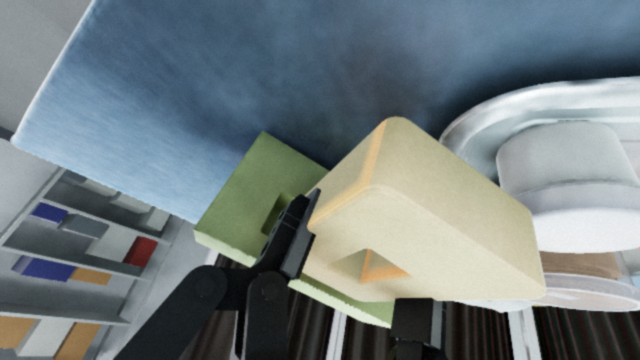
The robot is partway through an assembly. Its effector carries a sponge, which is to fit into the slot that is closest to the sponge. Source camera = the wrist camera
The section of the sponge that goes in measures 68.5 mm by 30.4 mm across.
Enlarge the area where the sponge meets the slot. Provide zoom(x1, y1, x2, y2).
zoom(220, 30, 550, 360)
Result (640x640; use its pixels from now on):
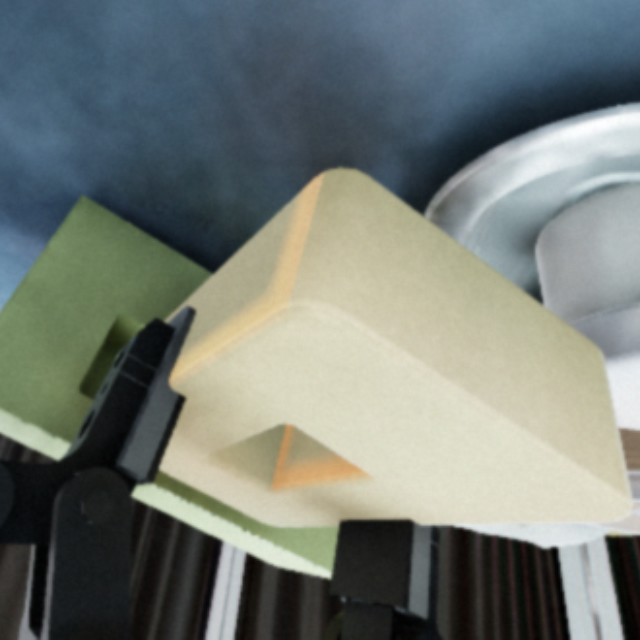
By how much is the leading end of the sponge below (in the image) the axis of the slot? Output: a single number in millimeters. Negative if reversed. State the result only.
14
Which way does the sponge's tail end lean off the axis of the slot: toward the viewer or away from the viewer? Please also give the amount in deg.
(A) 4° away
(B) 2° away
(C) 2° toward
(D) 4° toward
A
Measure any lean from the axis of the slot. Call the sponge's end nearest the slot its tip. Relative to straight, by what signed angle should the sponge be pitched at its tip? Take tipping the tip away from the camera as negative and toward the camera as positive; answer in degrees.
-4°
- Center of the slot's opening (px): (187, 397)
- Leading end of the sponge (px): (199, 438)
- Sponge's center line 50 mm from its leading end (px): (294, 409)
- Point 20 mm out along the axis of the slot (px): (212, 385)
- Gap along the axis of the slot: 4 mm
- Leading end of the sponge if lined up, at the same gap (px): (192, 394)
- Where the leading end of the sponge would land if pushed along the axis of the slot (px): (194, 440)
